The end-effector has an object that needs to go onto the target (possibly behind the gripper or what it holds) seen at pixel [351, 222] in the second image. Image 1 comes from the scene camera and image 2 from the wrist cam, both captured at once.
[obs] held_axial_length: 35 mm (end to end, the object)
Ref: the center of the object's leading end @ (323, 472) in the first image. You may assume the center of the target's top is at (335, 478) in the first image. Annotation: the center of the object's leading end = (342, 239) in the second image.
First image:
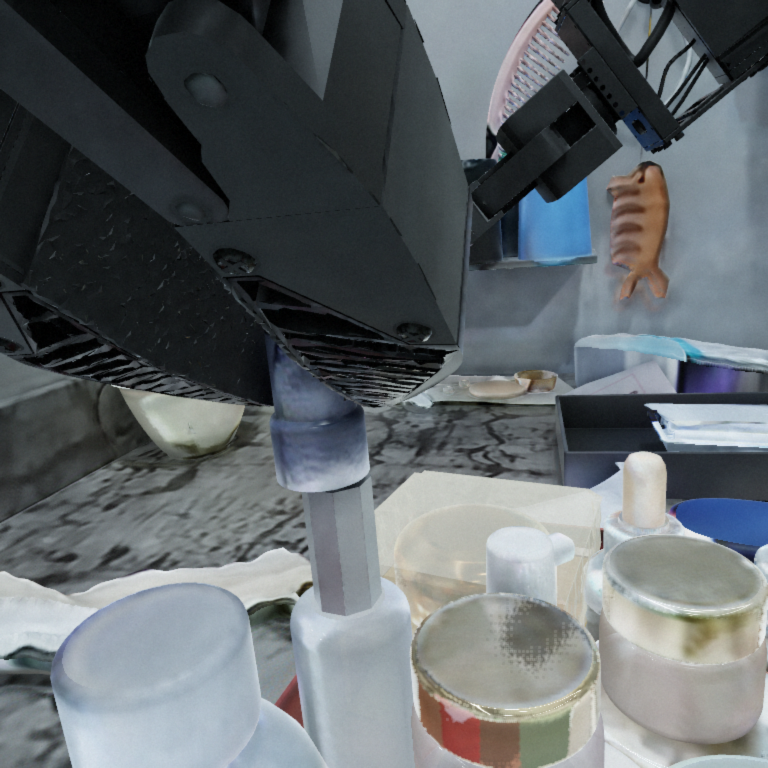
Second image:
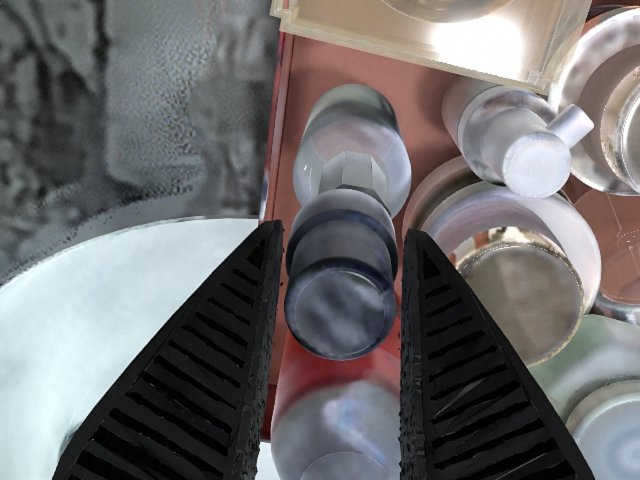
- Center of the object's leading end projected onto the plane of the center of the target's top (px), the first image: (324, 482)
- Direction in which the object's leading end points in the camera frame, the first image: [0.08, 0.96, 0.26]
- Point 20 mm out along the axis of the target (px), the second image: (350, 256)
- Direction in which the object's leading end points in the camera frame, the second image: [0.04, -0.34, 0.94]
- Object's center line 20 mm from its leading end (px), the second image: (341, 277)
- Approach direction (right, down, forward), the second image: [0.04, -0.33, 0.94]
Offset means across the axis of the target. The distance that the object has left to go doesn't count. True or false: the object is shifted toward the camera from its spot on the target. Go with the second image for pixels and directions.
False
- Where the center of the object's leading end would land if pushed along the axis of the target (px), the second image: (342, 234)
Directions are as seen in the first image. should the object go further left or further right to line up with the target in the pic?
further right
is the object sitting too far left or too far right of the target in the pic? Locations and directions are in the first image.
too far left
